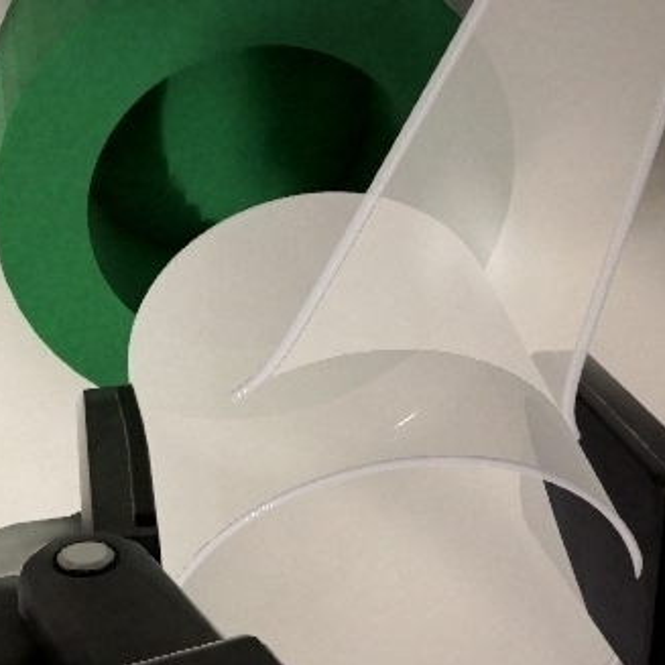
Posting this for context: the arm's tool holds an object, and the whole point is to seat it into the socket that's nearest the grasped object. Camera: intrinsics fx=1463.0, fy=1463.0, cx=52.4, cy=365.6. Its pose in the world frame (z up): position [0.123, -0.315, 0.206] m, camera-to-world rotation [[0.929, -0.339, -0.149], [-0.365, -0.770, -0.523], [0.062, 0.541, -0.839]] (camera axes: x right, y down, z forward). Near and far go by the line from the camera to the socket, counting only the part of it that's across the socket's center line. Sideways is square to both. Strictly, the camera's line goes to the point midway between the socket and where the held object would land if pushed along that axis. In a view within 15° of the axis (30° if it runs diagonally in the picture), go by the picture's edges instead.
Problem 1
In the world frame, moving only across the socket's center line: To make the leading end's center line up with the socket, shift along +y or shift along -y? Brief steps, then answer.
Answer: Move right ≈ 0.0 mm, along [1.00, 0.03, 0.00]
Move to the far side ≈ -2.3 mm, along [0.03, -1.00, 0.00]
y: 0.0 × 0.03 + -2.3 × -1.0 = 2.3 mm
=> +y
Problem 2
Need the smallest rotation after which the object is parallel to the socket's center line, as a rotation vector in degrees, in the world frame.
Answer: [-6, 3, 0]
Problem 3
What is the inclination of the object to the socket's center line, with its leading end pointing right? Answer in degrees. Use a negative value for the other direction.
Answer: 3
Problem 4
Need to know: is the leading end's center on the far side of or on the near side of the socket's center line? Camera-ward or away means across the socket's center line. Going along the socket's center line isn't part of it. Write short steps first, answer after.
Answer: Leading end at [305, 334], socket at [254, 206]
Gap along the axis ≈ 30.5 mm
Pushed straight in, it lands at [260, 220]
Its miss has a component of 14.6 px to the far side
Scale that way ≈ 6.27 px/mm
Offset = 14.6 / 6.27 = 2.3 mm
=> Far side
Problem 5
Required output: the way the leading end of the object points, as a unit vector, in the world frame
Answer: [0.05, 0.10, -0.99]
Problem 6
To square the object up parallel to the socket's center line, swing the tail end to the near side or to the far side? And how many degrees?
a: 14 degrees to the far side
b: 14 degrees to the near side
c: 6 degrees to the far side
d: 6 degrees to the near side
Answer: d
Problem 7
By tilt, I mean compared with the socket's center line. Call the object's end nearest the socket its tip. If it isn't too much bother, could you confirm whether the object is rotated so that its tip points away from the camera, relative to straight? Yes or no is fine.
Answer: No
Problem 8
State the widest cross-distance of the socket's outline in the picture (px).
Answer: 341
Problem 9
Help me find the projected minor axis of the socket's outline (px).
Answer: 295
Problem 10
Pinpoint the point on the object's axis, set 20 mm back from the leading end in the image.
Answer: [338, 444]
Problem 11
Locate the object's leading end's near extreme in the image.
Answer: [250, 200]
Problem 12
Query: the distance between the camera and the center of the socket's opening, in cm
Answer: 20.7 cm
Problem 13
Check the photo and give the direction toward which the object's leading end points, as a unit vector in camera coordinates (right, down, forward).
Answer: [-0.05, -0.63, 0.77]
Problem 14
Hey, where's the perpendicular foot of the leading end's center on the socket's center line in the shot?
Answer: [299, 319]
